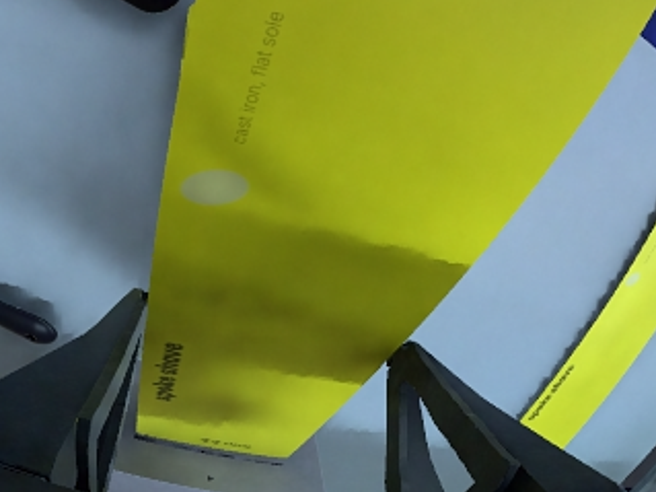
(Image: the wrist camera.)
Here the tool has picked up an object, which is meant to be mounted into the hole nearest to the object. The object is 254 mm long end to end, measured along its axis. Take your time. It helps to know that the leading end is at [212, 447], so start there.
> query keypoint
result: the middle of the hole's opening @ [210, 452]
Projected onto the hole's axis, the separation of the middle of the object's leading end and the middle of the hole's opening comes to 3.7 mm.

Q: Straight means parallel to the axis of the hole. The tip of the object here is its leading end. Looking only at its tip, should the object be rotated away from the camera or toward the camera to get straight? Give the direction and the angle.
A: Toward the camera, 24°
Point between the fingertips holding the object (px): [276, 333]
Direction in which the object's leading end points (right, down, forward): [-0.29, 0.73, 0.62]
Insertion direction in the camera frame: [-0.33, 0.91, 0.24]
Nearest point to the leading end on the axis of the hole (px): [212, 448]
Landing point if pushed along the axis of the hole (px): [210, 451]
